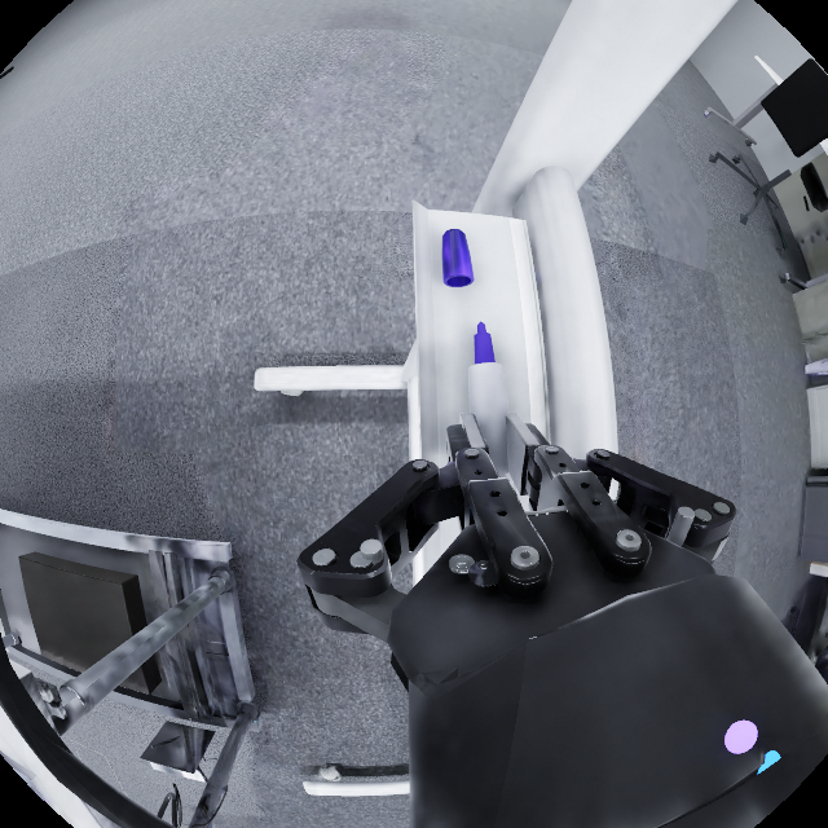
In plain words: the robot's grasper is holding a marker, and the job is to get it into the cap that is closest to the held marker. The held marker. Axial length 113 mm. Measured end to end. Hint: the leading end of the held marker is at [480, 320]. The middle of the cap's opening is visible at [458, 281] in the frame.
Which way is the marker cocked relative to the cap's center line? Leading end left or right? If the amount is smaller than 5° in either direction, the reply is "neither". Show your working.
Leading end at [480, 320]
50 mm back along its center line: [490, 426]
If it were straight, that would be at [490, 426]
The difference has a component of 0.4 px right
At about 2.19 px/mm, that's 0.4 / 2.19 = 0.2 mm
Its rear end leans asin(0.2 / 50) = 0° that way
So: neither

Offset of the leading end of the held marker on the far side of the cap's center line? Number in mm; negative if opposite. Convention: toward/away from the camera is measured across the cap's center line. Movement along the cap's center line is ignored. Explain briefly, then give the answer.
Leading end at [480, 320], cap at [458, 281]
Gap along the axis ≈ 20.5 mm
Pushed straight in, it lands at [476, 282]
Its miss has a component of 2.3 px to the far side
Scale that way ≈ 0.86 px/mm
Offset = 2.3 / 0.86 = 2.7 mm
So: 2.7

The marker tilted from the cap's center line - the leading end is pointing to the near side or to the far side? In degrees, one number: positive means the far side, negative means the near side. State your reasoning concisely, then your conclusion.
If it were straight, the marker would be seen about 71° from end-on
It's seen about 72° from end-on
Its rear end leans 72 - 71 = 1° to the far side, so its leading end points to the near side
So: -1
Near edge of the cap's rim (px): [458, 276]
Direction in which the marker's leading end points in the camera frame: [-0.06, -0.99, 0.08]
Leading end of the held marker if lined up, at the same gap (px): [462, 320]
